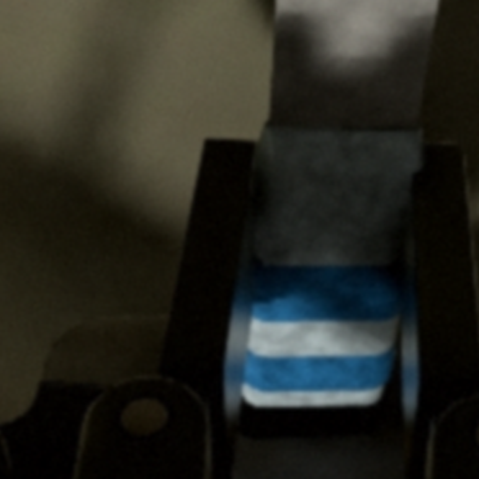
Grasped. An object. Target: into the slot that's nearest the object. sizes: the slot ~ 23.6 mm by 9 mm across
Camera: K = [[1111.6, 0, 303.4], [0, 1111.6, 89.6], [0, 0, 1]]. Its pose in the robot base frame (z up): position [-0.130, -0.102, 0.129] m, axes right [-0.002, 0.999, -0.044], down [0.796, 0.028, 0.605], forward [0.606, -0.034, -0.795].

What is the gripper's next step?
Tilt the object's rear end 10° to the left and 3° away from the viewer, pivoting on its leading end. Turn it 5° clockwise, as seen from its rear end. Then slide it straight in.
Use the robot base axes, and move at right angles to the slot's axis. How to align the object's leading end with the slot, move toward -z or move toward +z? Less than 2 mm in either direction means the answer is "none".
none
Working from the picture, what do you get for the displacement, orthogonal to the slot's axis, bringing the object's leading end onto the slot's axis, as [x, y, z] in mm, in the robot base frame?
[0.1, -0.5, -0.4]
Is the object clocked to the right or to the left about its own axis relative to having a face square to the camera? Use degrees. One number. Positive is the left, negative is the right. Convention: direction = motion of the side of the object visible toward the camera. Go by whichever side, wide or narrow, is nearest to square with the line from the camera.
-10
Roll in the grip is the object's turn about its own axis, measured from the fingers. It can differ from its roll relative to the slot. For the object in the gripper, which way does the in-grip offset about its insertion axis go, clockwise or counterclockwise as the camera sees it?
counterclockwise
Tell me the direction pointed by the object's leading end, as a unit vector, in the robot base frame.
[1.00, -0.07, -0.02]
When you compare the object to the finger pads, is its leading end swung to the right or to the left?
Left
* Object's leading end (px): [311, 395]
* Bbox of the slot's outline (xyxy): [234, 385, 388, 439]
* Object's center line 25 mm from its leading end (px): [324, 283]
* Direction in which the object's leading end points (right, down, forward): [-0.07, 0.78, 0.62]
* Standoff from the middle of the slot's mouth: 4.4 mm
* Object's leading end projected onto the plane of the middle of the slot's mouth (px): [314, 414]
